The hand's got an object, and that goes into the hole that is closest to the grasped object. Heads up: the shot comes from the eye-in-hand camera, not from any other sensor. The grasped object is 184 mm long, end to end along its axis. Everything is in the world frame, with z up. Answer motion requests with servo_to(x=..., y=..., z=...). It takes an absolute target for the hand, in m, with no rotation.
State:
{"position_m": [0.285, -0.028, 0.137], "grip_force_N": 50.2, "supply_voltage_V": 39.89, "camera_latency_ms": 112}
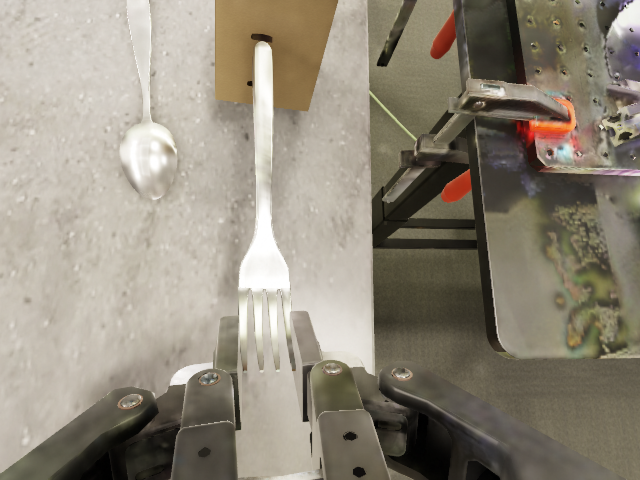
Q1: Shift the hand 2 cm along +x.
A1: servo_to(x=0.305, y=-0.028, z=0.137)
